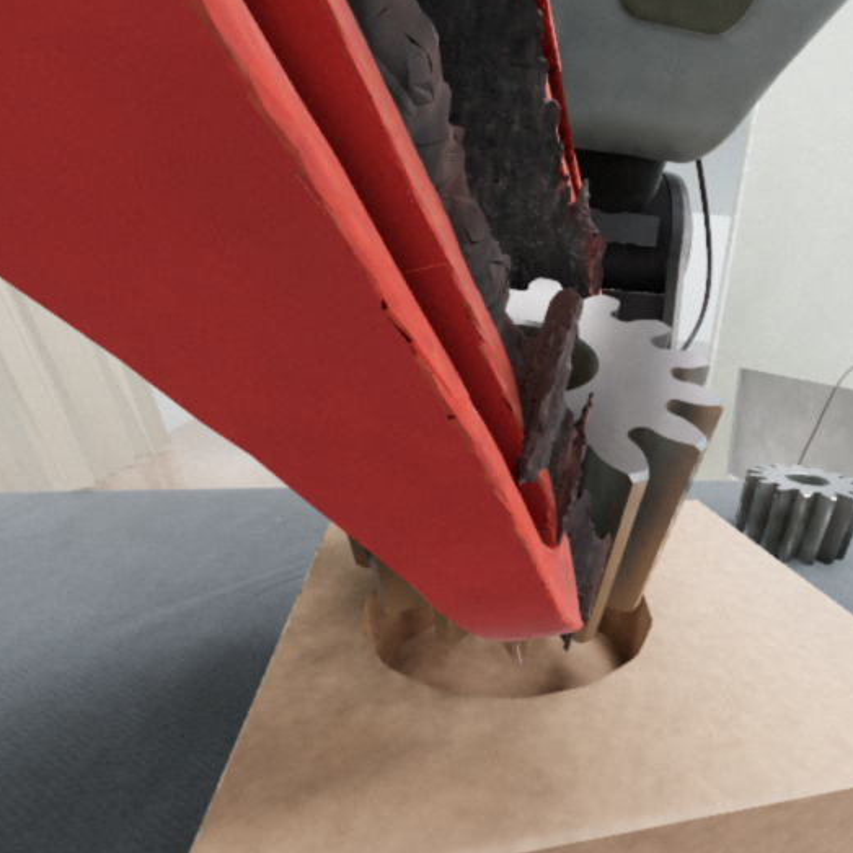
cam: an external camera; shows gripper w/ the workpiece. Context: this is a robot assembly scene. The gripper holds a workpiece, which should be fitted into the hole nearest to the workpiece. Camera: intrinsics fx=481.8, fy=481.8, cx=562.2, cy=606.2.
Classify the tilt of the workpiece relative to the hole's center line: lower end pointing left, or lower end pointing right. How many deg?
3° left
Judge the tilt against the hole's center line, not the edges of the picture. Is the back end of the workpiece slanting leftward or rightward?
It slants rightward.
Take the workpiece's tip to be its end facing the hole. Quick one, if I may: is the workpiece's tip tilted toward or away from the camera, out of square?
Away
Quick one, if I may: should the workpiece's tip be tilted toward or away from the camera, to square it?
Toward
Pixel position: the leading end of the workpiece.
(510, 530)
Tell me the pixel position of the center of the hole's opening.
(511, 601)
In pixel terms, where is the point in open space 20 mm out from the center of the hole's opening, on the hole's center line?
(511, 476)
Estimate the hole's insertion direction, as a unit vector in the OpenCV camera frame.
[-0.06, 0.85, 0.53]
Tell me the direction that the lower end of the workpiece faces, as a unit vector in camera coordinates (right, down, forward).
[-0.14, 0.60, 0.79]
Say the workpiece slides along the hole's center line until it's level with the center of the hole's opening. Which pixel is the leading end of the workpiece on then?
(510, 602)
